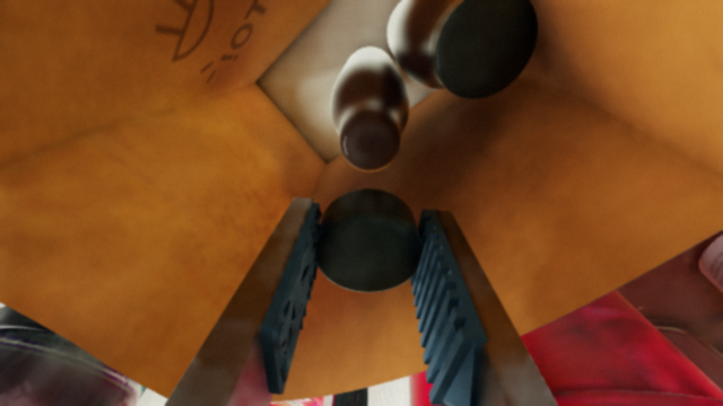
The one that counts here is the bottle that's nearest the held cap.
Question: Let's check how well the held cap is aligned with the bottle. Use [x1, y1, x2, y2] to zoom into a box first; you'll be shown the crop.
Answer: [210, 10, 460, 260]
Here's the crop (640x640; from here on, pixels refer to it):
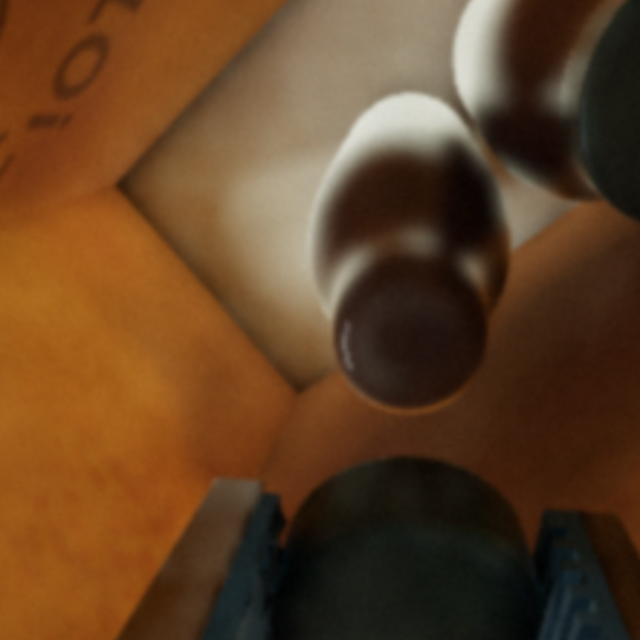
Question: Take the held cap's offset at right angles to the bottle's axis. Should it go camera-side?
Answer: Yes.
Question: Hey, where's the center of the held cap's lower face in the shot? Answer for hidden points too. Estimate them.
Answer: [405, 555]
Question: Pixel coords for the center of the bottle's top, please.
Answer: [409, 352]
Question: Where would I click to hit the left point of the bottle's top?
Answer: [343, 352]
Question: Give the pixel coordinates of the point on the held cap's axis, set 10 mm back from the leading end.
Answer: [406, 608]
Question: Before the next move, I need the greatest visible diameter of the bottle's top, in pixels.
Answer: 131
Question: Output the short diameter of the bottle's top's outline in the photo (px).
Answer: 121
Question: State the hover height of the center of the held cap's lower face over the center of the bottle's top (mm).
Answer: 34
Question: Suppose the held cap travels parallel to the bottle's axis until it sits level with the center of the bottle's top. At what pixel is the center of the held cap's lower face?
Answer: [407, 427]
